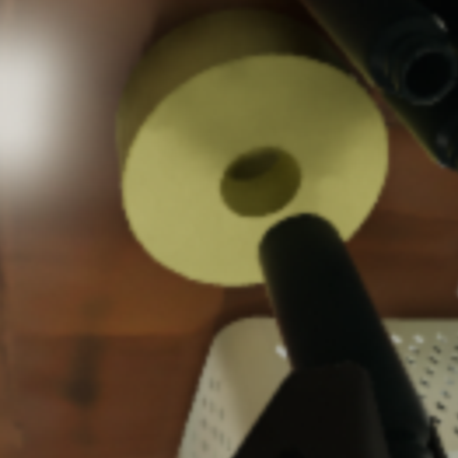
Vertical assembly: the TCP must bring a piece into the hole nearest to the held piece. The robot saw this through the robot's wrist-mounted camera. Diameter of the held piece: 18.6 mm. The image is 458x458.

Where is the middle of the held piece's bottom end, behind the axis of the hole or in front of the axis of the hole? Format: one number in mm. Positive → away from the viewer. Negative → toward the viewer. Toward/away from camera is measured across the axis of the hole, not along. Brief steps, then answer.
Leading end at (298, 247), hole at (261, 183)
Gap along the axis ≈ 26.7 mm
Pushed straight in, it lands at (268, 179)
Its miss has a component of 0.5 px toward the viewer
Scale that way ≈ 3.2 px/mm
Offset = 0.5 / 3.2 = 0.2 mm
Answer: -0.2
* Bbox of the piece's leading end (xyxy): [256, 211, 340, 281]
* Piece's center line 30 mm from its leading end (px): (336, 341)
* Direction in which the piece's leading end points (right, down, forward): [-0.33, -0.54, 0.77]
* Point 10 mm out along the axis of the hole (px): (271, 207)
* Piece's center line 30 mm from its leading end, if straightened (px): (345, 348)
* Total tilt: 6°
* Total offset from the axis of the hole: 2.0 mm
